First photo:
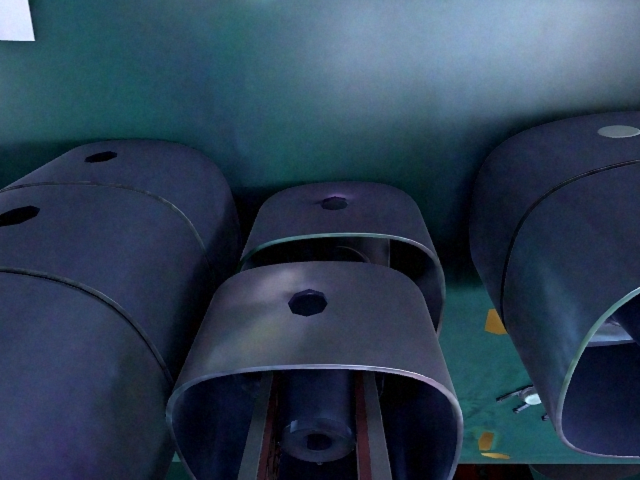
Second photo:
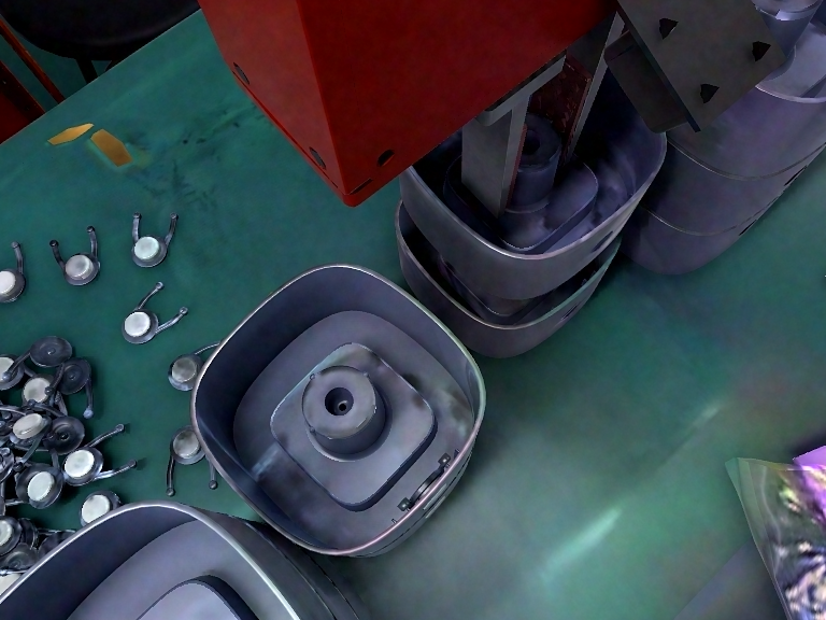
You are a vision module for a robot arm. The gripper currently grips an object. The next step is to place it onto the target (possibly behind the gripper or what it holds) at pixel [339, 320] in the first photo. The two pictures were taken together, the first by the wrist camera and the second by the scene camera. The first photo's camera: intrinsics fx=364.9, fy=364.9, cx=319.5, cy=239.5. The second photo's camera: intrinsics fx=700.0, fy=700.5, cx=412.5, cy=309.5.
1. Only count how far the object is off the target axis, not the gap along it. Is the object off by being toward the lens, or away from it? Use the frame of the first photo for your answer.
Away from the lens, 5.3 mm.
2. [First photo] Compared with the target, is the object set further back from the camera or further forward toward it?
Further back
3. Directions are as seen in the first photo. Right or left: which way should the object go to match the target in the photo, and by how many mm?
Right, 7.1 mm
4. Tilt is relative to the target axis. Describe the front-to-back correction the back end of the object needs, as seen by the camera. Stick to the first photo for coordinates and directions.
Leaning away from the camera
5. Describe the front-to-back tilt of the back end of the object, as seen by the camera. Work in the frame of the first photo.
Leaning toward the camera
